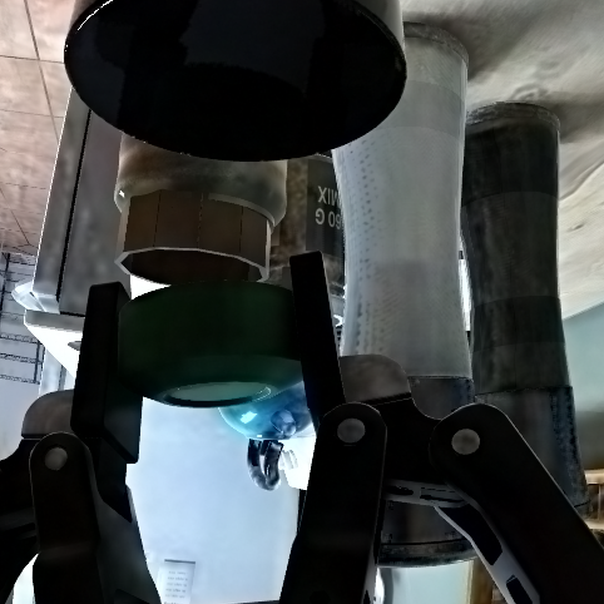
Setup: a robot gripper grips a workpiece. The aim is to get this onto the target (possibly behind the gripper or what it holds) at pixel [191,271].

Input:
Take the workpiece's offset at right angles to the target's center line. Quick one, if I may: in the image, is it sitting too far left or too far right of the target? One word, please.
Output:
right
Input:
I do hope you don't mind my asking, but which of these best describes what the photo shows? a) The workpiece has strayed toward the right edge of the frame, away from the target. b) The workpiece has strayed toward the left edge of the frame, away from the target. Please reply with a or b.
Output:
a
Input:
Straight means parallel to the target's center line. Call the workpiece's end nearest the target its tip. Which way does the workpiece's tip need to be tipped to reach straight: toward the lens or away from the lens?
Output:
Toward the lens, by 8.2°.
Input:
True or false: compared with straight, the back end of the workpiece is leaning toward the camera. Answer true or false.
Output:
true
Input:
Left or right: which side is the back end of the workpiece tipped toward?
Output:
Right
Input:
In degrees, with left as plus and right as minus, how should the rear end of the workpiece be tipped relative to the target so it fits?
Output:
+7.7°
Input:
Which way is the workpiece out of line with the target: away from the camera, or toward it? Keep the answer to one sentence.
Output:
It is out of line toward the camera.
